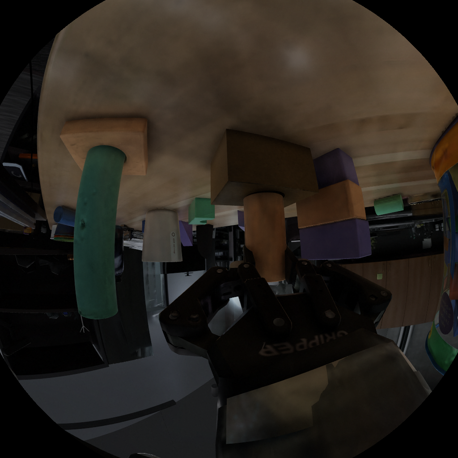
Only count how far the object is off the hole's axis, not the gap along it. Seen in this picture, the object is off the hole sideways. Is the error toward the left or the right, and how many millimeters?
Toward the left, 1.8 mm
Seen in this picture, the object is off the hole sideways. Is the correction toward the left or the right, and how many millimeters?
Toward the right, 1.8 mm
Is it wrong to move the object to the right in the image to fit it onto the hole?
No
